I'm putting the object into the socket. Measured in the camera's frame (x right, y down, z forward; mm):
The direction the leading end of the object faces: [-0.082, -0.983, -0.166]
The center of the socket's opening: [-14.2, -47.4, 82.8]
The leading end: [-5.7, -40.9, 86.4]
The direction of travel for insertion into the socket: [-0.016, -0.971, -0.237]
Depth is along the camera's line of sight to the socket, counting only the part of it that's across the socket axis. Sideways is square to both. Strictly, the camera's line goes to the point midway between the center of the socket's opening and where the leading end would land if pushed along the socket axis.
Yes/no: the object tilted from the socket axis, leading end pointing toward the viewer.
no
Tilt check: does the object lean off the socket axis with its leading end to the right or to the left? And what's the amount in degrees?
left, 3 degrees
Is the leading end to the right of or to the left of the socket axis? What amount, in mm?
right, 9 mm
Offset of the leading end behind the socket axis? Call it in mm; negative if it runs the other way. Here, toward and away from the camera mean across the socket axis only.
1
